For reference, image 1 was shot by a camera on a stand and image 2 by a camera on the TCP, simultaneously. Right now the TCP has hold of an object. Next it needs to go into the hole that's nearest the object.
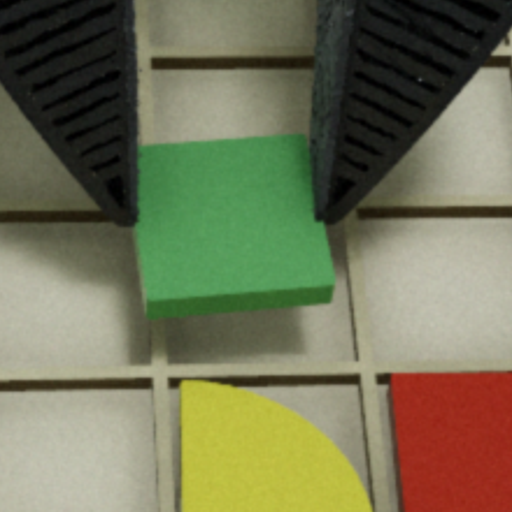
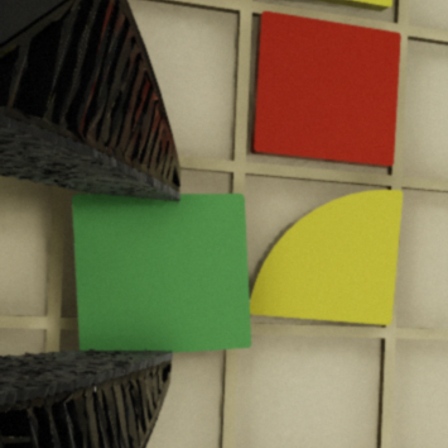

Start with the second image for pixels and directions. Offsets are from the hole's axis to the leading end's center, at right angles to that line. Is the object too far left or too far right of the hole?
right
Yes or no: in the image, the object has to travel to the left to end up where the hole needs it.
Yes
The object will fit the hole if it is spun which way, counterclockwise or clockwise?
clockwise
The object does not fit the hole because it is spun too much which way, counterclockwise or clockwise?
counterclockwise
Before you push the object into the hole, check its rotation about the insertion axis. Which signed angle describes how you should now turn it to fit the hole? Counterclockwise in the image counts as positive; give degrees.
-5°
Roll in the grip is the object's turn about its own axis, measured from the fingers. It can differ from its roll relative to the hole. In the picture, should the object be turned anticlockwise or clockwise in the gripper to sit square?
clockwise
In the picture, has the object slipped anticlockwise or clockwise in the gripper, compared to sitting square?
anticlockwise
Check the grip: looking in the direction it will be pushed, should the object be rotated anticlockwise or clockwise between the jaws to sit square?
It should be rotated clockwise between the jaws.
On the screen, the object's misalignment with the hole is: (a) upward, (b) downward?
(b) downward
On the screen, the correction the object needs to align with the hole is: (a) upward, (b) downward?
(a) upward
